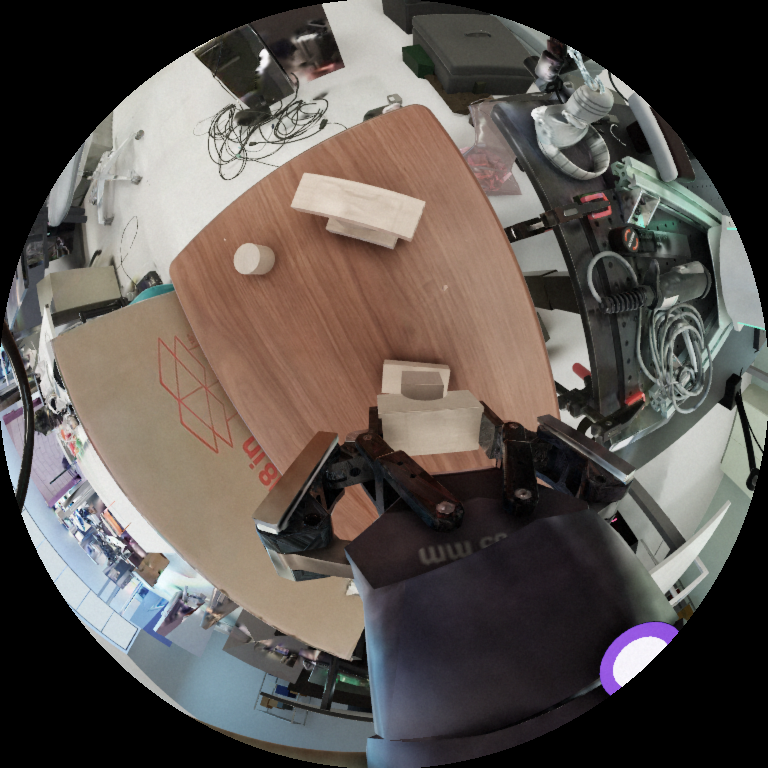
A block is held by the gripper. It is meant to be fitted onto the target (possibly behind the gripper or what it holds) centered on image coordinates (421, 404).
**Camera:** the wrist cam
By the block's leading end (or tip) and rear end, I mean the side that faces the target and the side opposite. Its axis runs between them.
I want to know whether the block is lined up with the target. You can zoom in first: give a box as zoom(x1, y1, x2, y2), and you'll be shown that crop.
zoom(360, 320, 500, 460)
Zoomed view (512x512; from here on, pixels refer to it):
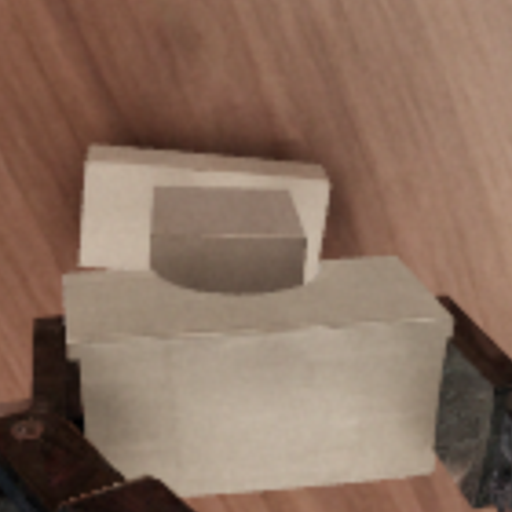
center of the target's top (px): x=225, y=310
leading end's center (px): x=233, y=338
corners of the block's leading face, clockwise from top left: x=63, y=271, x=397, y=254, x=384, y=395, x=70, y=417
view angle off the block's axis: 27°
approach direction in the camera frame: [0.08, -0.35, 0.93]
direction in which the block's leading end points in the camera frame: [-0.04, -0.31, 0.95]
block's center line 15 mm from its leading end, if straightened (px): x=238, y=378
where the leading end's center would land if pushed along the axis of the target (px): x=232, y=324

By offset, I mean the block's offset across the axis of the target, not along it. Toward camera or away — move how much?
3.0 mm toward the camera.

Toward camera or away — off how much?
3.0 mm away from the camera.

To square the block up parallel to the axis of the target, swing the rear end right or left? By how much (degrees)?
7° left
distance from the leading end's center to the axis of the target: 3.2 mm
